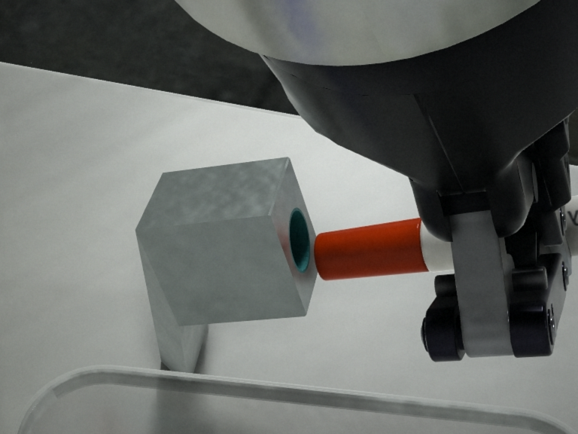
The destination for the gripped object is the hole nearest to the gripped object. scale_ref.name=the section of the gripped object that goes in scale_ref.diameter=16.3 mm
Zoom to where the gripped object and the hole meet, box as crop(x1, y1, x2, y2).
crop(260, 160, 480, 380)
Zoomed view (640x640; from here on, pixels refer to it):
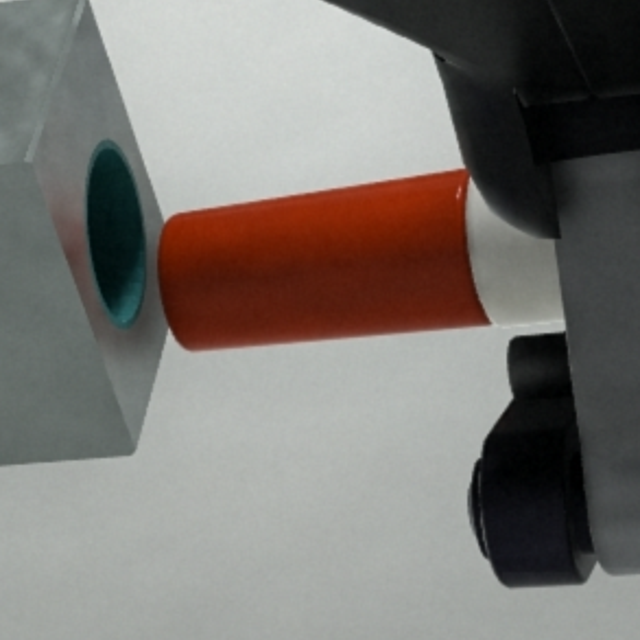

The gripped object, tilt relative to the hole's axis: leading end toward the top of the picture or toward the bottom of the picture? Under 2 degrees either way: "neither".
neither

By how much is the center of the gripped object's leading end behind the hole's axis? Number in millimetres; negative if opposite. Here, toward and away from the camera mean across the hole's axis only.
10

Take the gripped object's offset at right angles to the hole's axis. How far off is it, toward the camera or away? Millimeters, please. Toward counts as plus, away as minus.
-10 mm

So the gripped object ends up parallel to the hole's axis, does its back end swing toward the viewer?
no

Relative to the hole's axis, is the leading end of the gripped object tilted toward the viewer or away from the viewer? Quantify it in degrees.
2 degrees away

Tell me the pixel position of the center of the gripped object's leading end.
[180, 283]

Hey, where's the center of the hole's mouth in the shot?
[116, 234]

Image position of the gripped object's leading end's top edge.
[171, 213]

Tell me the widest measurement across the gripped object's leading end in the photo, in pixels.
140

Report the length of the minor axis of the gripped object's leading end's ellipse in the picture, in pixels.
47

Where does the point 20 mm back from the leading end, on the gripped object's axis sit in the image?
[353, 262]

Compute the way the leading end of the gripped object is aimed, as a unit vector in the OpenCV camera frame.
[-0.92, 0.13, 0.36]

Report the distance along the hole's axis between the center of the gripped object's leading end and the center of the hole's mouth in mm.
3 mm

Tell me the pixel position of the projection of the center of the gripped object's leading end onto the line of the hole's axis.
[146, 231]

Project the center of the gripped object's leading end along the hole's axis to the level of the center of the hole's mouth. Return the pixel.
[150, 286]
